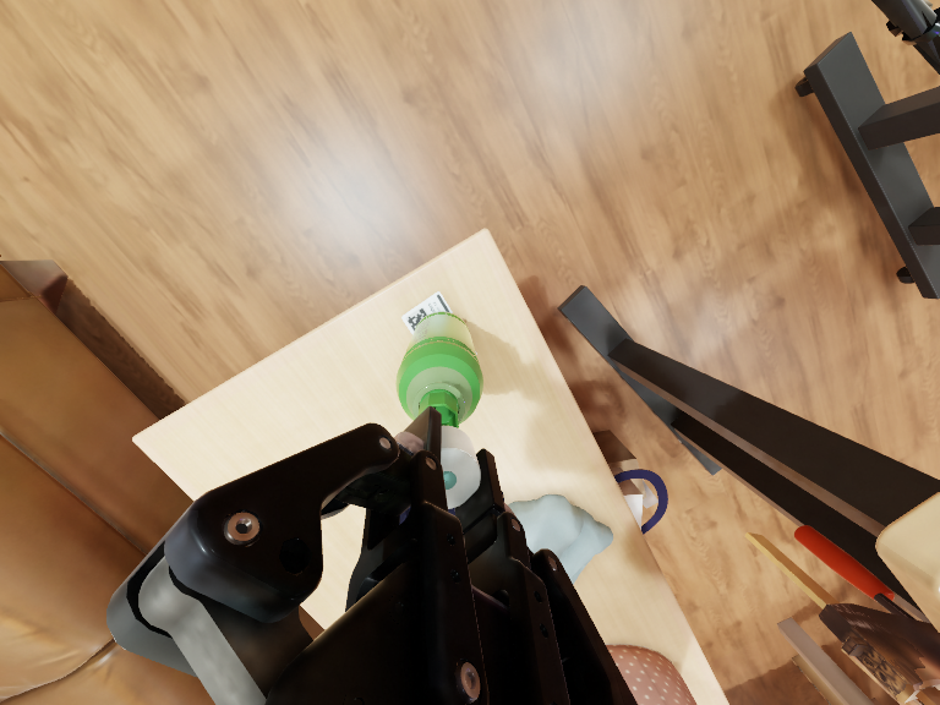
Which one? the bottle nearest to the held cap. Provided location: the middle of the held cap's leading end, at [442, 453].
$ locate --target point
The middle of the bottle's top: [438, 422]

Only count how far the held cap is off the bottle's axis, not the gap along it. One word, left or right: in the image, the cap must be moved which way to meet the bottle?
left
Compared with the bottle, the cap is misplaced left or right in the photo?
Right
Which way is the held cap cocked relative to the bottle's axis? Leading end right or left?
Left
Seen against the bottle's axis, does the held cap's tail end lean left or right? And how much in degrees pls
Right, 5°
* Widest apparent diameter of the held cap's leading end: 63 px
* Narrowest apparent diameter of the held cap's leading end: 55 px
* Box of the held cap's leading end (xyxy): [410, 424, 473, 480]
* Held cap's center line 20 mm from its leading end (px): [446, 479]
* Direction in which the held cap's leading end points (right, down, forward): [-0.15, -0.26, 0.95]
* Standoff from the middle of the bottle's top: 35.3 mm
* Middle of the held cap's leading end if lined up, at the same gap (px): [437, 457]
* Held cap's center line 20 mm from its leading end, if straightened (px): [442, 480]
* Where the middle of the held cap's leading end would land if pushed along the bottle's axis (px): [443, 418]
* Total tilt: 5°
